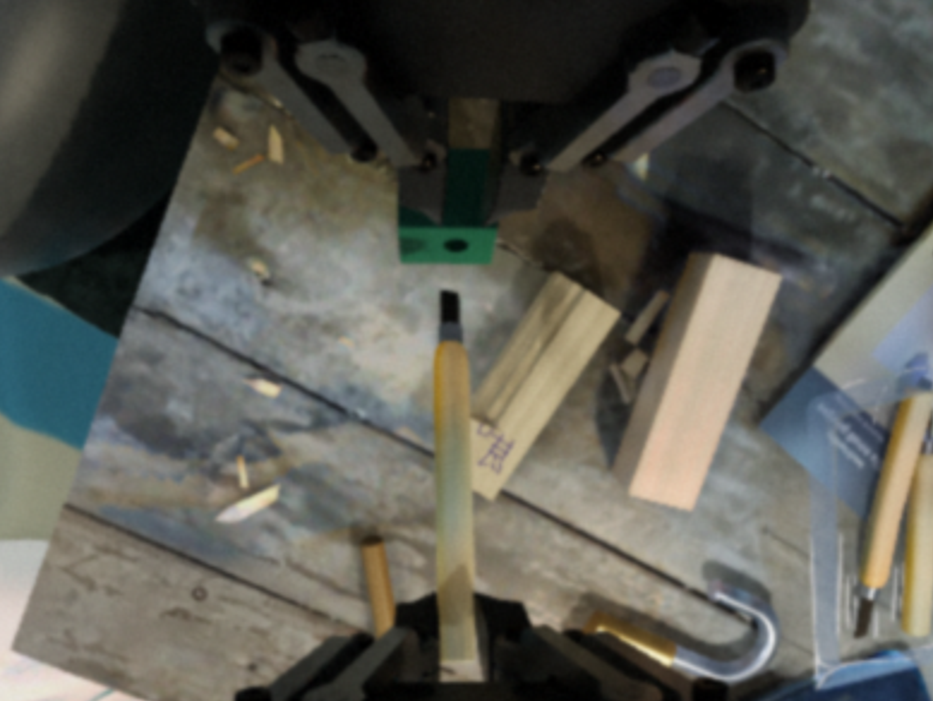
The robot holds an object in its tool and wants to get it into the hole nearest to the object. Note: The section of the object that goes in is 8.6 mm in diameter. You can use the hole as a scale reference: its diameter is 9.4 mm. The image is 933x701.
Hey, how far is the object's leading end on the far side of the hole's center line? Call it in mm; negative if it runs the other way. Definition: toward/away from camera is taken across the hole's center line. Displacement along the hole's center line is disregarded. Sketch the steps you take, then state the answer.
Leading end at [449, 290], hole at [455, 245]
Gap along the axis ≈ 18.4 mm
Pushed straight in, it lands at [448, 242]
Its miss has a component of 3.4 px to the near side
Scale that way ≈ 1.42 px/mm
Offset = 3.4 / 1.42 = 2.4 mm
=> -2.4
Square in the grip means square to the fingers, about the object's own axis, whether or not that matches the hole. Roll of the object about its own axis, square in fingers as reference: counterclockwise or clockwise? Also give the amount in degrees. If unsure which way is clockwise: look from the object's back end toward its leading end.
Can't tell exactly from this view: somewhere between 31 degrees clockwise and 15 degrees counterclockwise. I'd look again from closer, or from another side.
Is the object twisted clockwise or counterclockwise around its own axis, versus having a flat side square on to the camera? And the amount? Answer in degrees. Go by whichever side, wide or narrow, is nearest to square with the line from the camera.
Unclear from this view: somewhere between 43 degrees clockwise and 3 degrees counterclockwise. A closer look or another angle would help.
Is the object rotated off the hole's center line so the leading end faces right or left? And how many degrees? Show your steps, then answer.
Leading end at [449, 290]
50 mm back along its center line: [452, 428]
If it were straight, that would be at [451, 428]
The difference has a component of 0.9 px right
At about 2.95 px/mm, that's 0.9 / 2.95 = 0.3 mm
Its back end leans asin(0.3 / 50) = 0° that way
=> 0 degrees
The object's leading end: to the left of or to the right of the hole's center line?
Left
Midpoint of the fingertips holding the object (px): [453, 597]
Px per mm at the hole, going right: 2.8
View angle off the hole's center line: 61 degrees
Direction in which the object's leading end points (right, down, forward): [-0.02, -0.98, 0.19]
